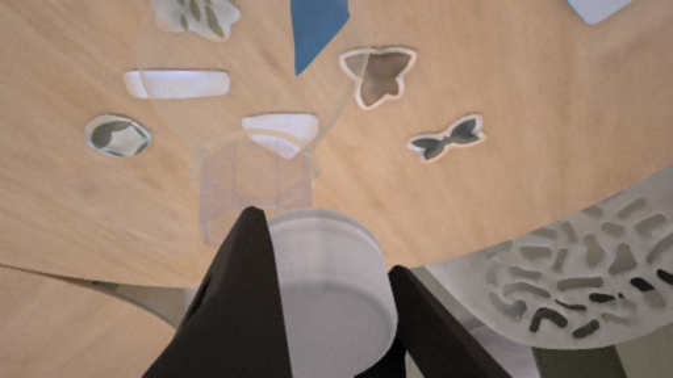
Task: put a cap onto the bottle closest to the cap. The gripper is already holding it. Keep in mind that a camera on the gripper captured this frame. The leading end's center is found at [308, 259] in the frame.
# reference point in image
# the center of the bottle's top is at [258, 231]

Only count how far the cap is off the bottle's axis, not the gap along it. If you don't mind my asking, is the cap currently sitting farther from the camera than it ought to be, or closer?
closer
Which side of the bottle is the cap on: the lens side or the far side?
the lens side
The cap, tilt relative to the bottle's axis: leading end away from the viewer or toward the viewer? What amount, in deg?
22° away
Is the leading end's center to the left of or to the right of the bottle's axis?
right
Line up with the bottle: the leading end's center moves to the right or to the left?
left
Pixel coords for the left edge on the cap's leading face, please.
[237, 262]
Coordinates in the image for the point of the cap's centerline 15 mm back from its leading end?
[311, 312]
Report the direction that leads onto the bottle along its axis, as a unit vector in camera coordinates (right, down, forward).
[-0.09, -0.84, 0.53]
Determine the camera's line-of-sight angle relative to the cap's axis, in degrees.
44
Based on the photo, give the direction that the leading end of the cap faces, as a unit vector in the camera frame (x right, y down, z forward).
[-0.08, -0.58, 0.81]
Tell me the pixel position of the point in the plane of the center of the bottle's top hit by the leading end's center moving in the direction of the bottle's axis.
[306, 226]
